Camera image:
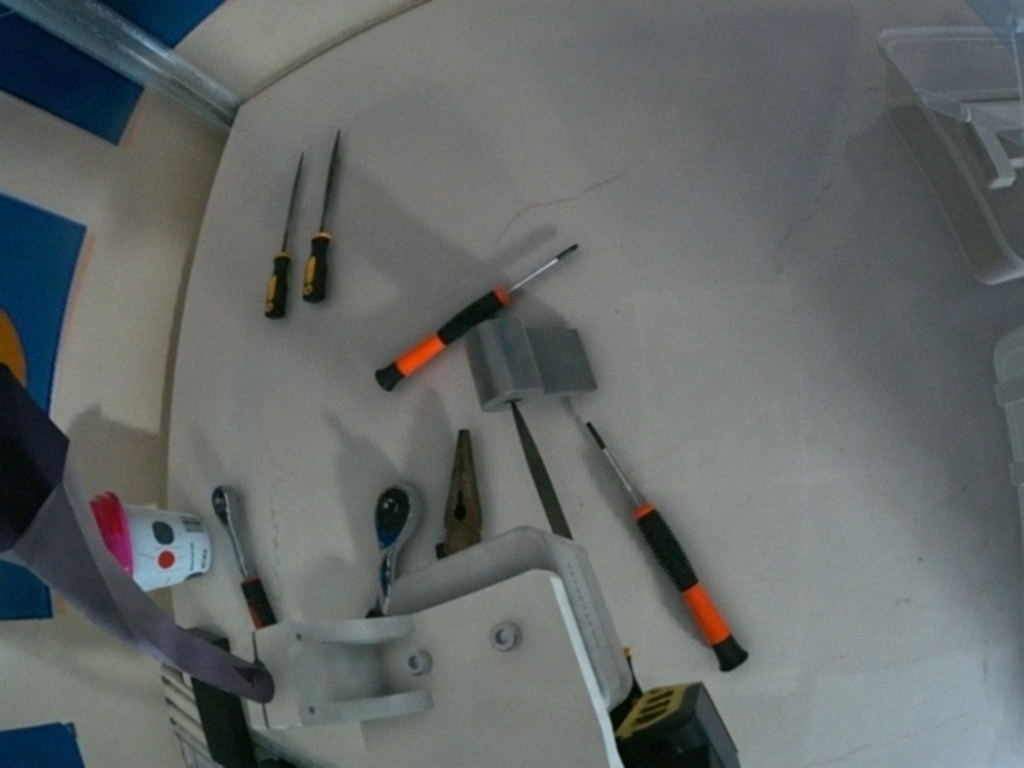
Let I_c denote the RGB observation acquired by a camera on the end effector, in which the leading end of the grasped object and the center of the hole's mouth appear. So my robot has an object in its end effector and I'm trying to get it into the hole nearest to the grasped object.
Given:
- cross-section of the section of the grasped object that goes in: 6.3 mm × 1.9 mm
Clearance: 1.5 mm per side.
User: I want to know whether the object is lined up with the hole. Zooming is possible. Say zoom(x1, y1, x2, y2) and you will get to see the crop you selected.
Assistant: zoom(460, 360, 560, 460)
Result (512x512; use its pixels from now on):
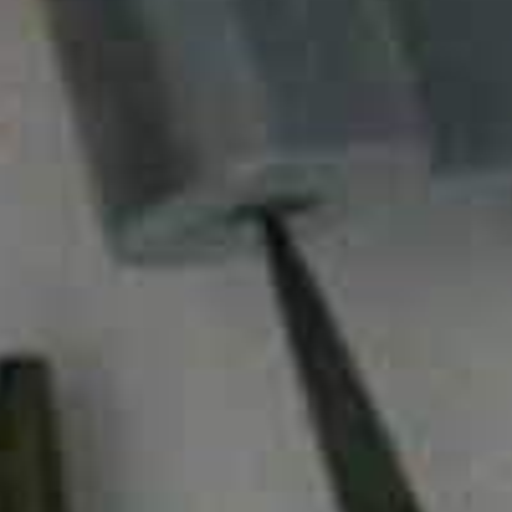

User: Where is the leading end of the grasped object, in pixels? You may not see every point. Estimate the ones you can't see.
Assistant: (269, 219)

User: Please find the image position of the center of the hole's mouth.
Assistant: (271, 209)

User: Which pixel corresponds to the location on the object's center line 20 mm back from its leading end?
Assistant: (346, 423)

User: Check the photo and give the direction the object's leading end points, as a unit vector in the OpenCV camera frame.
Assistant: [-0.32, -0.84, 0.43]

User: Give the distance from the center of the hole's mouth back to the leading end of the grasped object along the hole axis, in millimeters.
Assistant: 2.3 mm

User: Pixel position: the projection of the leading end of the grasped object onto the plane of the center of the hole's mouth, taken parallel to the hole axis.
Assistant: (262, 195)

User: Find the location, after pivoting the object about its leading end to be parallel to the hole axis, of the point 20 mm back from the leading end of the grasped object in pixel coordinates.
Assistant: (333, 437)

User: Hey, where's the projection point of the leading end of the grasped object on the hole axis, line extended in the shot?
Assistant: (278, 233)

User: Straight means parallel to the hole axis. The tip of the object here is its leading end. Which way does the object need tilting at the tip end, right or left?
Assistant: Right

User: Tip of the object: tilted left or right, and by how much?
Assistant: Left by 3.8°

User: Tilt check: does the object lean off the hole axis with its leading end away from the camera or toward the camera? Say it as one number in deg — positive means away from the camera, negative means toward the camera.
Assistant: 9.3

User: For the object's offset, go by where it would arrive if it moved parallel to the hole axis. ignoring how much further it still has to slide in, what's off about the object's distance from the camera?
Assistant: it's too close

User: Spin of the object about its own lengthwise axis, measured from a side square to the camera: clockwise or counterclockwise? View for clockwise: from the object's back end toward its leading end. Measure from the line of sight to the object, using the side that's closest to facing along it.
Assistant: clockwise

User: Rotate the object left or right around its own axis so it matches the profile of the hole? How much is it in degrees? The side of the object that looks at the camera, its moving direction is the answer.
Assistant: Unclear from this view: probably between 11.0 degrees left and 22.0 degrees right. I'd look again from closer, or from another side.
